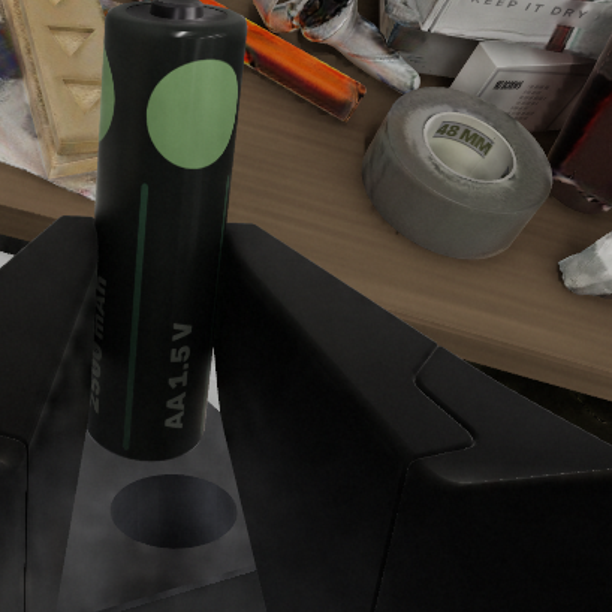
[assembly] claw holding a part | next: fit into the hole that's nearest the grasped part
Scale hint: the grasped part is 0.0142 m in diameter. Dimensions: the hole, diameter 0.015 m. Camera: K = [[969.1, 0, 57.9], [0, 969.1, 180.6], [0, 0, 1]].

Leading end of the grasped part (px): [143, 427]
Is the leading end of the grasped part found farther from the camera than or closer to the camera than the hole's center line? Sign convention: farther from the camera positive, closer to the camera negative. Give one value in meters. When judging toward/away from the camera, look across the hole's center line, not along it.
0.0018
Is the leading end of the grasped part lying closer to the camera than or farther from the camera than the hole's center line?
Farther
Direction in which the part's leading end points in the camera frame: [-0.03, 0.93, 0.37]
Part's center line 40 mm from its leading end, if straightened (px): [131, 93]
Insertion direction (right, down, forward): [0.05, 0.96, 0.26]
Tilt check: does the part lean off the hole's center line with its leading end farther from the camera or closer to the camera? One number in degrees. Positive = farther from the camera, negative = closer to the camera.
6
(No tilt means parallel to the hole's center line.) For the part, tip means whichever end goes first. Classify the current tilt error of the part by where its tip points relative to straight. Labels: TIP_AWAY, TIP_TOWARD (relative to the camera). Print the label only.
TIP_AWAY
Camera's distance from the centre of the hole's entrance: 12.2 cm
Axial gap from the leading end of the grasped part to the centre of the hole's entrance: 0.0098 m
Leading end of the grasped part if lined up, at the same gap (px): [171, 435]
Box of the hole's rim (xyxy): [110, 474, 237, 548]
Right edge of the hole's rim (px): [237, 509]
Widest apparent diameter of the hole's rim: 127 px
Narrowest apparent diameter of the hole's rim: 74 px
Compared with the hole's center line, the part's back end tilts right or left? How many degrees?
Right, 6°
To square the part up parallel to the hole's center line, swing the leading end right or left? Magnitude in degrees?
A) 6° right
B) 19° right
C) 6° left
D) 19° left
A
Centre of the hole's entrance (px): [173, 509]
